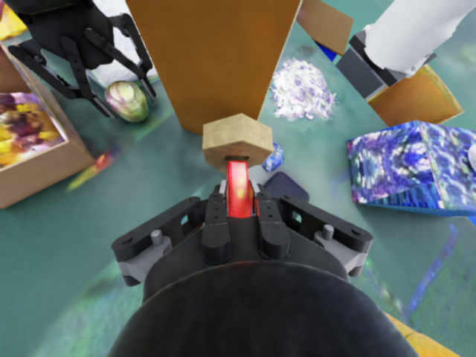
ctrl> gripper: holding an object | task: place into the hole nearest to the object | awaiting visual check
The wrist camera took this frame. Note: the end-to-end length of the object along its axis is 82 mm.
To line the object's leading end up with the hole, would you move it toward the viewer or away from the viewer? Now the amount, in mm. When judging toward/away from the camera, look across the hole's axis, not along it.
Unclear from this view: probably between 8 mm toward and 6 mm away. A closer look or another angle would help.
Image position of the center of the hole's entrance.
x=236, y=158
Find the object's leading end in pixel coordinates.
x=237, y=161
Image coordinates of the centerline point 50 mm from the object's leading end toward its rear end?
x=238, y=203
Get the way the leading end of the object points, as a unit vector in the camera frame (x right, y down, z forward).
[-0.04, -0.97, 0.25]
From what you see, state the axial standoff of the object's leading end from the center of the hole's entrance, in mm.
2 mm
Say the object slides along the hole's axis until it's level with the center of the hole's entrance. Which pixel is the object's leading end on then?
x=236, y=159
